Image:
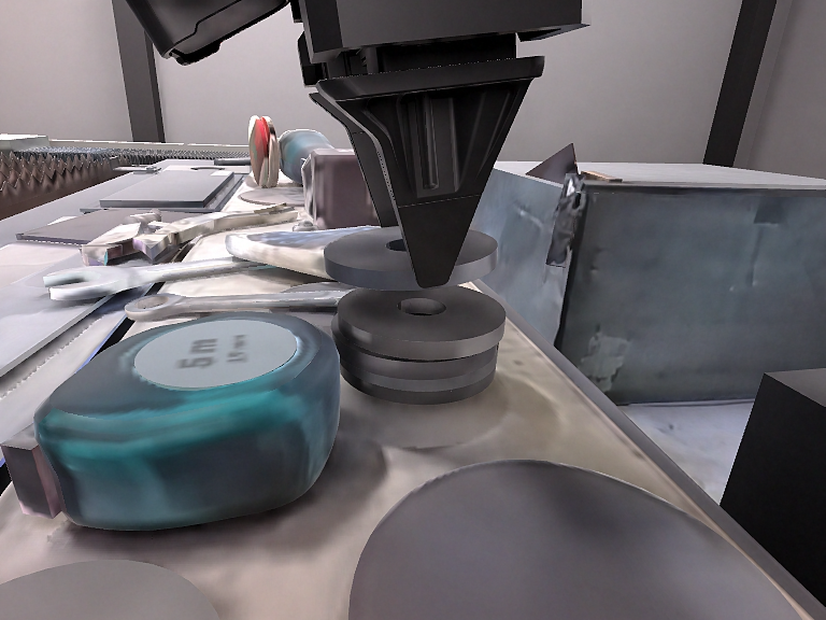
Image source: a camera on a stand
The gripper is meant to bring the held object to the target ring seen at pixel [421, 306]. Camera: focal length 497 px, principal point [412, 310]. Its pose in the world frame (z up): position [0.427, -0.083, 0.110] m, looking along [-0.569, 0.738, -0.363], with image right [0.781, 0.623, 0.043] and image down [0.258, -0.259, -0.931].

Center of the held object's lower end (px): [411, 261]
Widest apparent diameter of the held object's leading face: 171 px
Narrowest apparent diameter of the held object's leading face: 50 px
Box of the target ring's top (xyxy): [337, 280, 506, 342]
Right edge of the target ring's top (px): [505, 310]
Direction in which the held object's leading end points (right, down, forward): [0.04, 0.92, 0.38]
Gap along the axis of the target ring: 19 mm
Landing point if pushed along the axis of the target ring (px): [409, 303]

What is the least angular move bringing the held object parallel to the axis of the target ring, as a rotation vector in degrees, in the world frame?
[-4, 3, 0]

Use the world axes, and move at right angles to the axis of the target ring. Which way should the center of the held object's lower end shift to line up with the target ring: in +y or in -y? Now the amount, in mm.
+y, 1 mm

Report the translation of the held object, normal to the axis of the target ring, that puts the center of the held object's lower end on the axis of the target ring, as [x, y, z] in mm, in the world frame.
[6.5, 0.7, 0.0]

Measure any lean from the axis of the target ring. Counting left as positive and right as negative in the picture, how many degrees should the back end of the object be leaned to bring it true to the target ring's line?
-5°

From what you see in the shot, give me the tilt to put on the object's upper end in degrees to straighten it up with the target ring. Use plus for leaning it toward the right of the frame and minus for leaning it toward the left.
5°
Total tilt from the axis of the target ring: 5°
